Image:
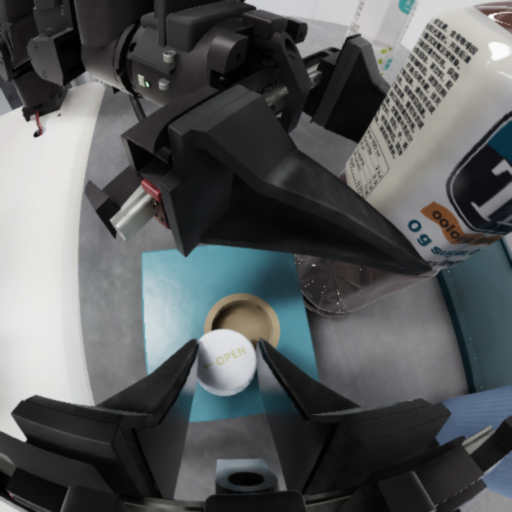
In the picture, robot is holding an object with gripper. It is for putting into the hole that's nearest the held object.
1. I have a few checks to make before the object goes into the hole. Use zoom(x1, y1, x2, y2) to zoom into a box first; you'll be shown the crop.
zoom(120, 280, 340, 500)
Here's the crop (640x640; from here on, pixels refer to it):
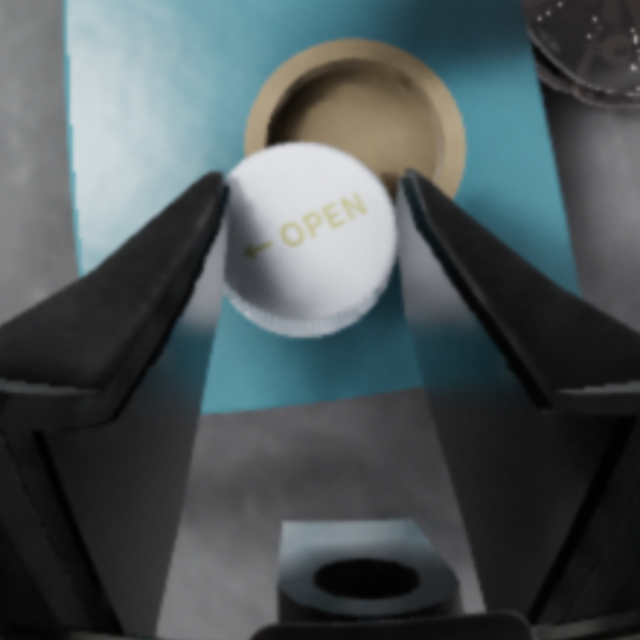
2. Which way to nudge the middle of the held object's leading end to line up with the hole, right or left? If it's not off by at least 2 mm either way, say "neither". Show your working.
Lower end at (302, 253), hole at (356, 145)
Gap along the axis ≈ 7.8 mm
Pushed straight in, it lands at (302, 252)
Its miss has a component of 51.9 px left
Scale that way ≈ 5.49 px/mm
Offset = 51.9 / 5.49 = 9.5 mm
Answer: Right
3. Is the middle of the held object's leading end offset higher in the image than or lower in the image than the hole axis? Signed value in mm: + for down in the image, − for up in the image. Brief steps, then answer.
Lower end at (302, 253), hole at (356, 145)
Gap along the axis ≈ 7.8 mm
Pushed straight in, it lands at (302, 252)
Its miss has a component of 108.9 px down in the image
Scale that way ≈ 5.38 px/mm
Offset = 108.9 / 5.38 = 20.2 mm
Answer: 20.2
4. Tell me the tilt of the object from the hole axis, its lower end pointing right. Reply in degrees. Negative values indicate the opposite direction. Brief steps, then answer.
Lower end at (302, 253)
10 mm back along its center line: (303, 236)
If it were straight, that would be at (302, 253)
The difference has a component of 0.6 px right
At about 6.34 px/mm, that's 0.6 / 6.34 = 0.1 mm
Its top leans asin(0.1 / 10) = 1° that way, so its lower end points left
Answer: -1
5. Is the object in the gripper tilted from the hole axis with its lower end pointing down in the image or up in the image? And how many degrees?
Down, 16°
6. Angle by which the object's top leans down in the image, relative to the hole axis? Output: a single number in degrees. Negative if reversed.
-16
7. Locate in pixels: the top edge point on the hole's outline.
(357, 58)
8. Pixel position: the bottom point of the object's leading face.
(301, 337)
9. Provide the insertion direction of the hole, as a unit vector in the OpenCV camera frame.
[-0.11, 0.40, 0.91]
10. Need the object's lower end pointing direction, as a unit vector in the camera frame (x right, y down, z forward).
[-0.12, 0.64, 0.76]
